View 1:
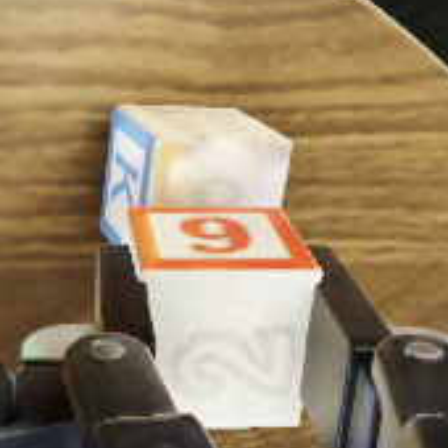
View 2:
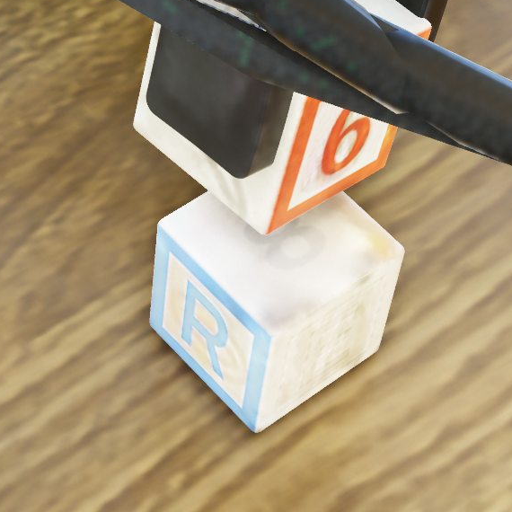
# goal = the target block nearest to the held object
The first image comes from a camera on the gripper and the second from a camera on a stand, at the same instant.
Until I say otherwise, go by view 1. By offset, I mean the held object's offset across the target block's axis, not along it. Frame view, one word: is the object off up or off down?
down
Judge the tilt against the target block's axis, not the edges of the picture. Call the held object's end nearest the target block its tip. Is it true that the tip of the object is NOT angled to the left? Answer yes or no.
yes
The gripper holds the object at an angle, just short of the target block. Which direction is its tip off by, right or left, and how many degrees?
Right, 11 degrees
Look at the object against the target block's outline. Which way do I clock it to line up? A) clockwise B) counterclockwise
A
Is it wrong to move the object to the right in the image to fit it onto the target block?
No
